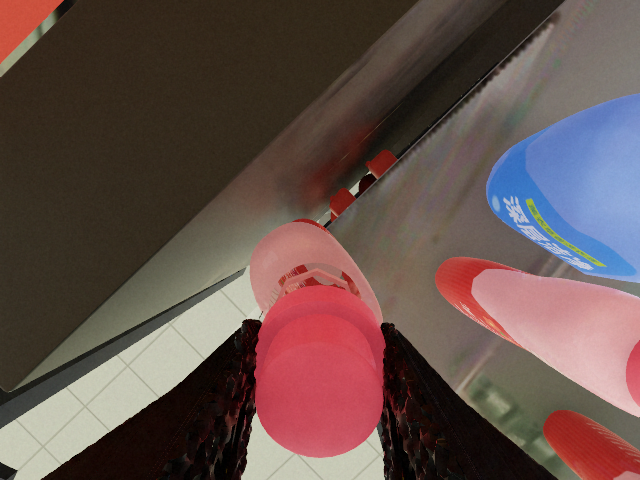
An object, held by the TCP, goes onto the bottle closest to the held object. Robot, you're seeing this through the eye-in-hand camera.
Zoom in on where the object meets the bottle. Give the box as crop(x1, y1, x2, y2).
crop(220, 210, 450, 440)
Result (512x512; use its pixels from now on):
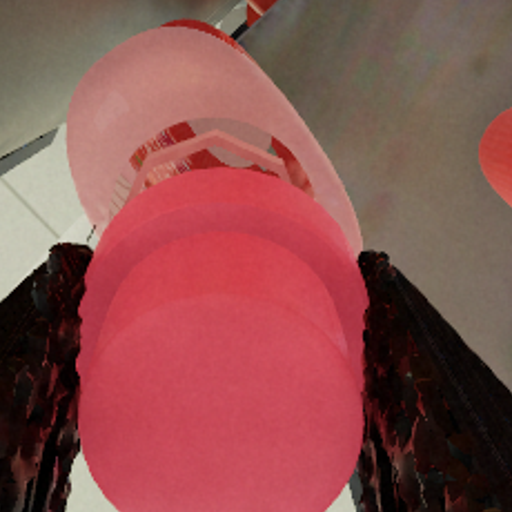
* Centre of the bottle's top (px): (211, 234)
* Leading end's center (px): (223, 302)
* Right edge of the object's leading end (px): (363, 306)
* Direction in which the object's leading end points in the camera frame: [0.01, -0.15, 0.99]
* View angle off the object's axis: 26°
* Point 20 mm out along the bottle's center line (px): (209, 274)
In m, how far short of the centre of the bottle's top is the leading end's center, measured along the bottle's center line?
Hard to tell from nearly end-on: roughly 0.007 to 0.020 m. A side view would settle it.
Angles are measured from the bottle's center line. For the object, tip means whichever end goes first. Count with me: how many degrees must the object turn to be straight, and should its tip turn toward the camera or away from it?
7 degrees, away from the camera.
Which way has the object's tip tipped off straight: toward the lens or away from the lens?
Toward the lens, by 7°.
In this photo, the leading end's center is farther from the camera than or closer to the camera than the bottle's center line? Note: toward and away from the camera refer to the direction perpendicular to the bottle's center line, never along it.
Farther
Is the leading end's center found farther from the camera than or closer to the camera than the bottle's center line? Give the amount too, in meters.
Farther, 0.004 m
